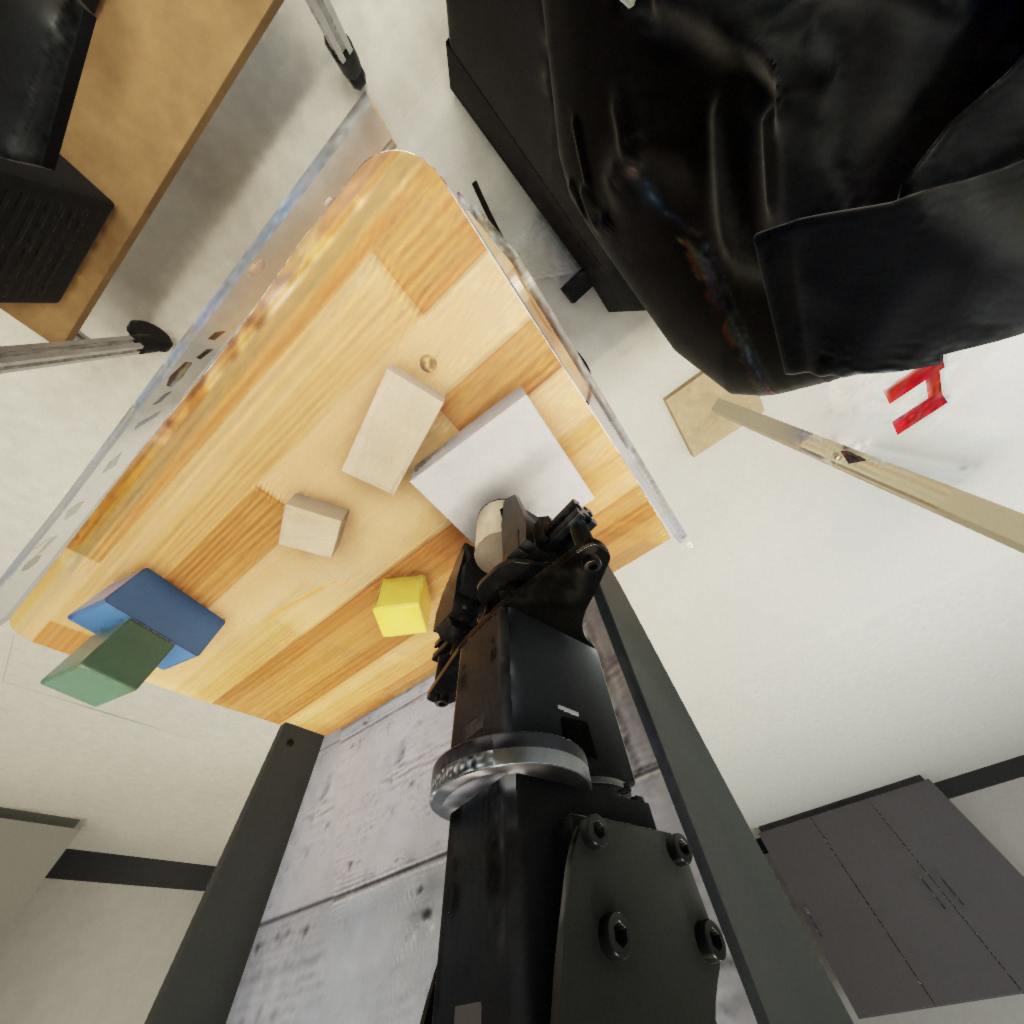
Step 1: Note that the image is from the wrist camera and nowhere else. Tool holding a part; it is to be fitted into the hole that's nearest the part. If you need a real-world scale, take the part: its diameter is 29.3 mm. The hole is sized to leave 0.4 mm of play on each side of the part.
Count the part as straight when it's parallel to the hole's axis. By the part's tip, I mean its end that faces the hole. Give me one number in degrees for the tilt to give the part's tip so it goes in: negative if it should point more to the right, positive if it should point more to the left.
+3°

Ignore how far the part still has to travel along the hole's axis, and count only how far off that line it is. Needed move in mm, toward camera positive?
-3.1 mm

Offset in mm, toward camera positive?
3.1 mm
